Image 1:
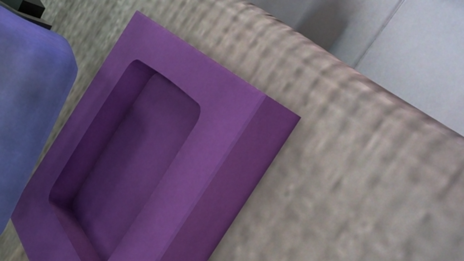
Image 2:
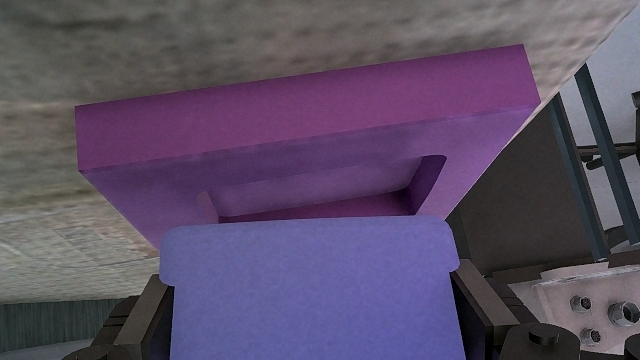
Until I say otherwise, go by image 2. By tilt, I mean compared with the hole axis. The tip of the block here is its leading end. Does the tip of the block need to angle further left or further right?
Further left

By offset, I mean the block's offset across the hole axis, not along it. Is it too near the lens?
Yes

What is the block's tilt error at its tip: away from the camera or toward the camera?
The tip is off by 14° away from the camera.

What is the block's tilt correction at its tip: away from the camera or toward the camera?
The tip needs 14° toward the camera.

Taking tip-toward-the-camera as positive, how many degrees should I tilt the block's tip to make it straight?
14 degrees

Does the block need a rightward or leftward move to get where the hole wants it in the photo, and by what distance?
Rightward, 7.4 mm

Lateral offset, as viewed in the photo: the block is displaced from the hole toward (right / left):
Left

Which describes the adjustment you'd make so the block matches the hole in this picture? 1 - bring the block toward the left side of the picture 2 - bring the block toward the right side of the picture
2
